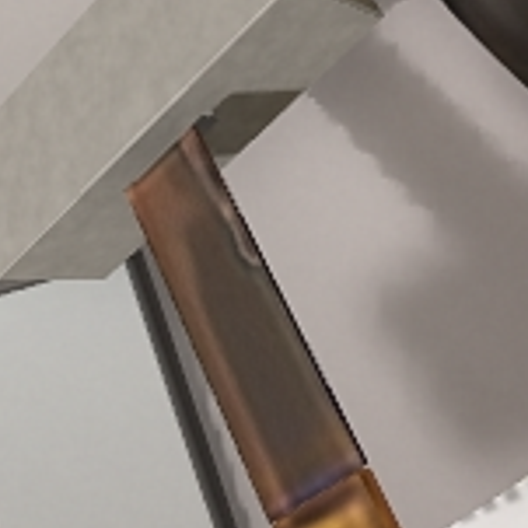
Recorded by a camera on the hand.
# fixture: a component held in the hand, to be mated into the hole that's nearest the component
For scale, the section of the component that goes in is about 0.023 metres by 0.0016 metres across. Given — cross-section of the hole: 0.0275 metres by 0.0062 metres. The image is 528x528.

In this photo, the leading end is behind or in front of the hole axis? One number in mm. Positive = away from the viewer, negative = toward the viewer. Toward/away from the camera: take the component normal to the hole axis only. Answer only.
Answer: -14
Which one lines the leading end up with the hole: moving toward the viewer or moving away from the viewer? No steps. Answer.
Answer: away
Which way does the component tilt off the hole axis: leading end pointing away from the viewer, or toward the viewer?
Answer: toward
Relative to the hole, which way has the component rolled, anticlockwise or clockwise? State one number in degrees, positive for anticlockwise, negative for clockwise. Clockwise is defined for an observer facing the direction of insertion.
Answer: +5
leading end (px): (159, 158)
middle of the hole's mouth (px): (170, 156)
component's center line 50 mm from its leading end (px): (279, 414)
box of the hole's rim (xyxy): [121, 114, 220, 195]
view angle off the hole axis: 62°
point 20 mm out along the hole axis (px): (208, 237)
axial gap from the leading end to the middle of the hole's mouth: 7 mm
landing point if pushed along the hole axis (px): (147, 131)
